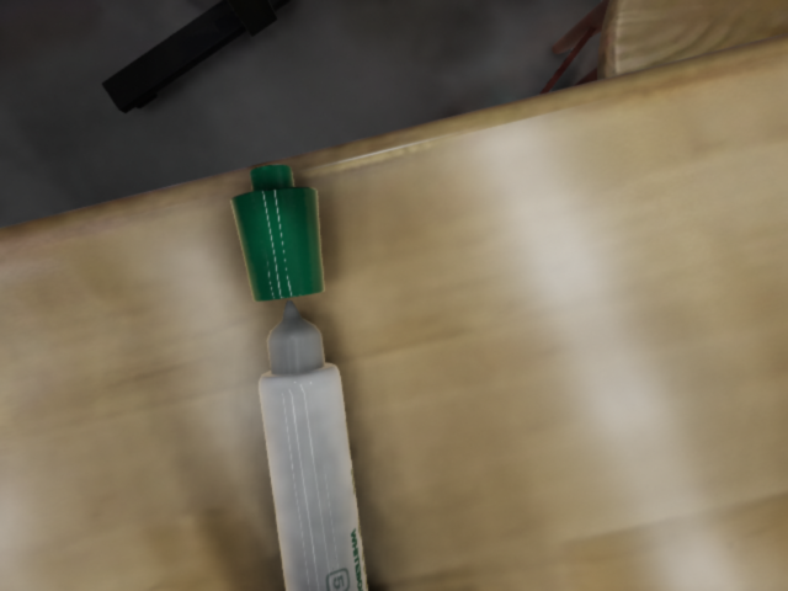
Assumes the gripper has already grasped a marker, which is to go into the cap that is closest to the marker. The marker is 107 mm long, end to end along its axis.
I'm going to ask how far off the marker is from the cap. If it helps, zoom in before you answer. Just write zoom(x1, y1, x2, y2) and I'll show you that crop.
zoom(150, 200, 440, 490)
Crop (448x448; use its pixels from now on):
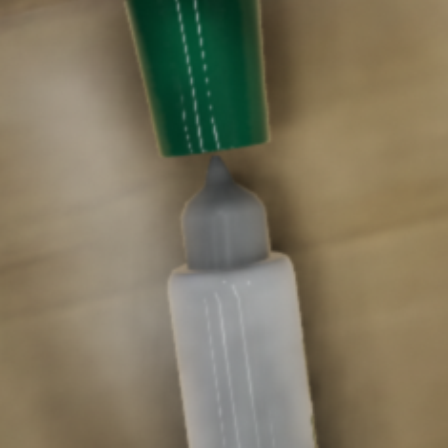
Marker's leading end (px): [215, 155]
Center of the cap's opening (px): [215, 149]
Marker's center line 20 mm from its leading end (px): [233, 296]
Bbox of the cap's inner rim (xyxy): [165, 142, 265, 157]
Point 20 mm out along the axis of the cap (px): [237, 291]
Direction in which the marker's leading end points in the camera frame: [-0.12, -0.99, -0.04]
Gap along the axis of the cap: 1 mm
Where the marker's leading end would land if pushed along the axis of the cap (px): [214, 149]
